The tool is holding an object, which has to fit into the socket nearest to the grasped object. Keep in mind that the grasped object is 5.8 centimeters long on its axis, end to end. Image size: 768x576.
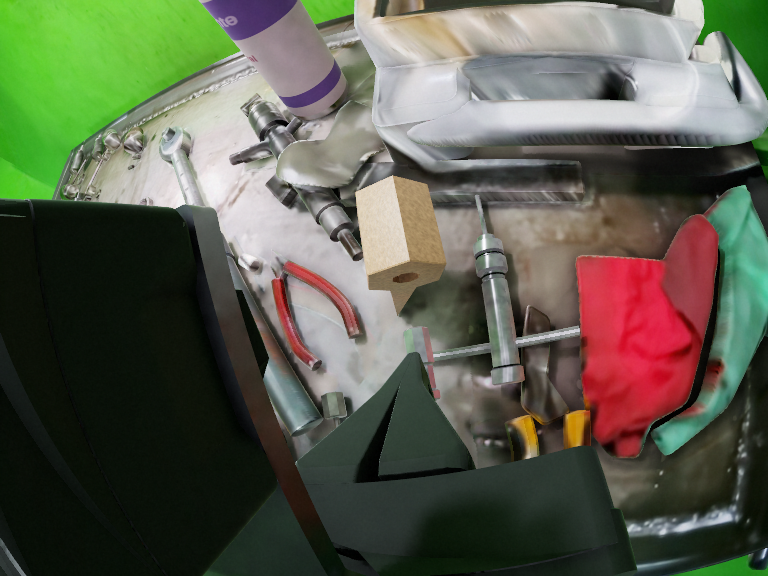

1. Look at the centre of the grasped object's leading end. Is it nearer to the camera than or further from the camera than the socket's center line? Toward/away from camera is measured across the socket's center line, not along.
Further

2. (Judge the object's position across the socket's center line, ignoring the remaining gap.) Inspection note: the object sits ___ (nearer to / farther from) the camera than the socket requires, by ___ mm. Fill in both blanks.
Farther from, 3.8 mm

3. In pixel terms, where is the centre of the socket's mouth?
[405, 277]

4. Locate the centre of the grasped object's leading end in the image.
[415, 329]

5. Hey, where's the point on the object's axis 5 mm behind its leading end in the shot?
[417, 340]

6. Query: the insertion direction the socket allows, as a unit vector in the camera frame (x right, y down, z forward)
[-0.15, -0.94, 0.31]

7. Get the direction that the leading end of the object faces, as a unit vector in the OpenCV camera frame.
[-0.14, -0.91, 0.38]

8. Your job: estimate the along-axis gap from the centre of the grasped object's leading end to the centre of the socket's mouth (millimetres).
24.5 mm

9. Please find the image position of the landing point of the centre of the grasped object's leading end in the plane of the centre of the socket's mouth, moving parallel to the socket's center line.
[406, 280]

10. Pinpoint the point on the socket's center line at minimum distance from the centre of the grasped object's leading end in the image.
[415, 328]
